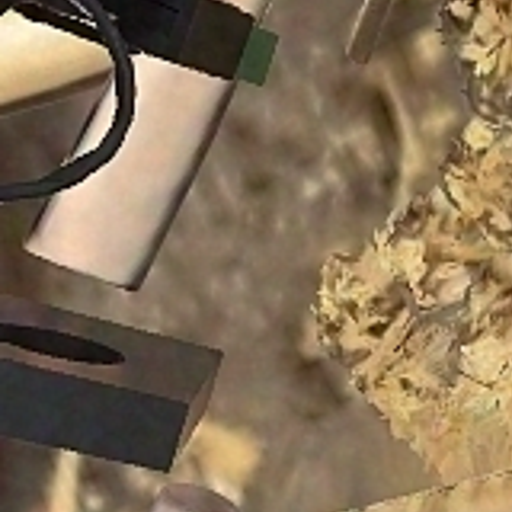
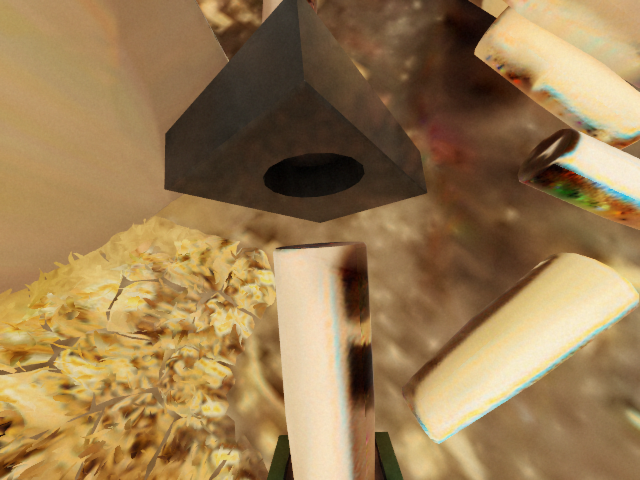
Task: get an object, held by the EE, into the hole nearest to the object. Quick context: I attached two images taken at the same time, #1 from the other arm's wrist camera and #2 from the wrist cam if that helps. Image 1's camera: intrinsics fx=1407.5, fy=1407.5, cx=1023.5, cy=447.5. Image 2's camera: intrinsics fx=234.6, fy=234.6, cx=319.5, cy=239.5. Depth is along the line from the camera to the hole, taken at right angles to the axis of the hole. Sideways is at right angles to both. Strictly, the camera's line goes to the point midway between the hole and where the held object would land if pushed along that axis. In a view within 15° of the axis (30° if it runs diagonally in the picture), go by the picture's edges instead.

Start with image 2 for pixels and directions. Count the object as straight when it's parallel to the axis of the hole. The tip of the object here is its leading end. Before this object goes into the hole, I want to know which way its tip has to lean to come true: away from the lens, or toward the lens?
Away from the lens
